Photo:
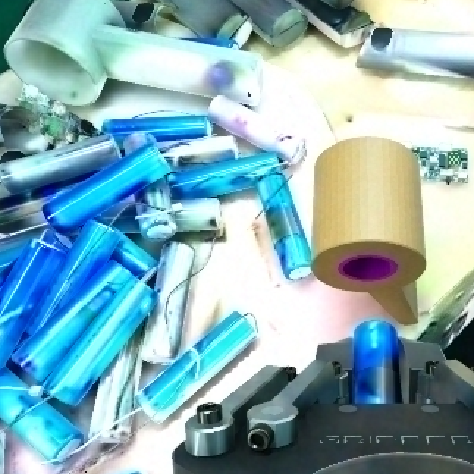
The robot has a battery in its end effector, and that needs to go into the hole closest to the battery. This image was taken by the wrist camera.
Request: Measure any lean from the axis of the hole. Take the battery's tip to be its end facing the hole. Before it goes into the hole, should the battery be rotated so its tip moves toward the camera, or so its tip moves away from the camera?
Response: It should be rotated so its tip moves toward the camera.

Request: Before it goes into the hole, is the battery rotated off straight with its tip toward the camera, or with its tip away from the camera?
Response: It's rotated with its tip away from the camera.

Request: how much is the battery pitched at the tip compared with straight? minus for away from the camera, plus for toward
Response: -15°

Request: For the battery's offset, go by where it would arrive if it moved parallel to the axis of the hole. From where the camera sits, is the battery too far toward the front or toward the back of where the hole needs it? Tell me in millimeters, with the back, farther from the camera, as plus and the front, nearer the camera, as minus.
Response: +3.2 mm

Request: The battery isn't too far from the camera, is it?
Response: Yes, it is.

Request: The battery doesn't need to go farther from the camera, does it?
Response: No, it doesn't.

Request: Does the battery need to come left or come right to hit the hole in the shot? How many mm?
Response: Left, 2.4 mm

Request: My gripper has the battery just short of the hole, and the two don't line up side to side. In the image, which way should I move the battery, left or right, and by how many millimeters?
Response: Left, 2.4 mm

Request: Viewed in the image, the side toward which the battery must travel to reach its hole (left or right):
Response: Left
